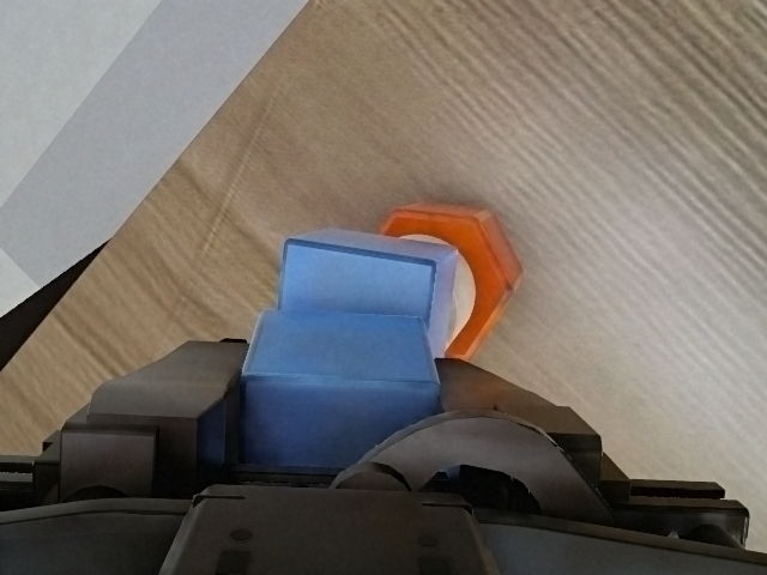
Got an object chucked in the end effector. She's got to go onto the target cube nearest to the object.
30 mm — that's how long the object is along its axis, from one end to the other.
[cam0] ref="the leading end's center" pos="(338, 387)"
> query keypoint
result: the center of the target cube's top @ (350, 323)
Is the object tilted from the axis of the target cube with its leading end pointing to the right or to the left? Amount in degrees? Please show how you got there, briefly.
Leading end at (338, 387)
20 mm back along its center line: (336, 438)
If it were straight, that would be at (303, 419)
The difference has a component of 31.1 px to the right
At about 6.1 px/mm, that's 31.1 / 6.1 = 5.1 mm
Its back end leans asin(5.1 / 20) = 15° that way, so its leading end points to the left
Answer: left, 15°
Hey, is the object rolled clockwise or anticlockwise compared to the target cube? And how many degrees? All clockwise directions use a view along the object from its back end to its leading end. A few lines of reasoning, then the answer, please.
Across its leading end, its midline runs from (257, 383) to (418, 391)
Matched to the target cube, that would run from (257, 380) to (418, 394)
So it's rolled about 3° anticlockwise
Answer: anticlockwise, 3°
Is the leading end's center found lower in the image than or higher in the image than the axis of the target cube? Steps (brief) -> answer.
Leading end at (338, 387), target cube at (350, 323)
Gap along the axis ≈ 7.1 mm
Pushed straight on, it lands at (348, 378)
Its miss has a component of 55.0 px toward the bottom of the picture
Scale that way ≈ 5.23 px/mm
Offset = 55.0 / 5.23 = 10.5 mm
Answer: lower
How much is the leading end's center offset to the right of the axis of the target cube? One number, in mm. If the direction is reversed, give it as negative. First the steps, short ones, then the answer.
Leading end at (338, 387), target cube at (350, 323)
Gap along the axis ≈ 7.1 mm
Pushed straight on, it lands at (348, 378)
Its miss has a component of 2.4 px to the left
Scale that way ≈ 5.17 px/mm
Offset = 2.4 / 5.17 = 0.5 mm
Answer: -0.5
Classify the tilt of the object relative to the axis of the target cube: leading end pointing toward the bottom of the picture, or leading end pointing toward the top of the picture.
up
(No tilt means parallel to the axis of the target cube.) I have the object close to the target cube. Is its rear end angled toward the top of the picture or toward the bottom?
Bottom
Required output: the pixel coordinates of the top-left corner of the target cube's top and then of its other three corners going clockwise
(282, 236), (439, 260), (418, 409), (267, 381)
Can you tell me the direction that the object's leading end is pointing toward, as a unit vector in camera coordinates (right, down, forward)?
[-0.04, -0.29, 0.96]
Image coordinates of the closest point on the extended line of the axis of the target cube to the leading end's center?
(340, 330)
